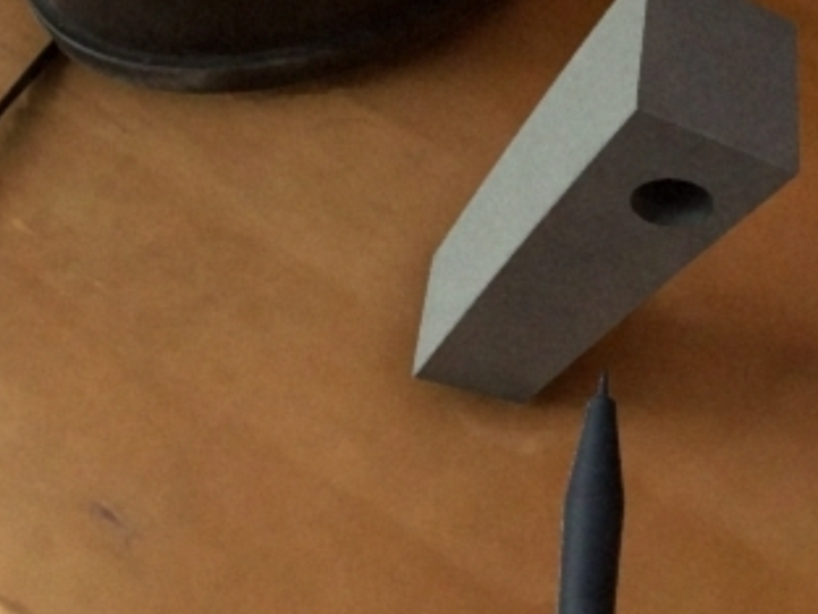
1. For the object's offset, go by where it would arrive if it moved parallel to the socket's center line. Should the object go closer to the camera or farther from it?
Closer
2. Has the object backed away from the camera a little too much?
Yes
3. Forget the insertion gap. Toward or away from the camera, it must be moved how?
Toward the camera
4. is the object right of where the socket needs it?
no
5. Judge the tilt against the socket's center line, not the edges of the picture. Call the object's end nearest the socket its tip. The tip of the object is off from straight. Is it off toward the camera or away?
toward
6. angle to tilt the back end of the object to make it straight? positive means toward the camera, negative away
+11°
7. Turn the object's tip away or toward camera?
away
